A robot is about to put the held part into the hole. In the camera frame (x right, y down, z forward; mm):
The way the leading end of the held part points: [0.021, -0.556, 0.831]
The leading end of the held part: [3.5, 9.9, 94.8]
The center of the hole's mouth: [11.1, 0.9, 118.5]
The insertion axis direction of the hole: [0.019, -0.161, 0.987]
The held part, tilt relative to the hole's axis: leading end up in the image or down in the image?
Up

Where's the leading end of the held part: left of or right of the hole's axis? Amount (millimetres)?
Left, 7.1 mm

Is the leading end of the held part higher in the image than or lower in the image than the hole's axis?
Lower
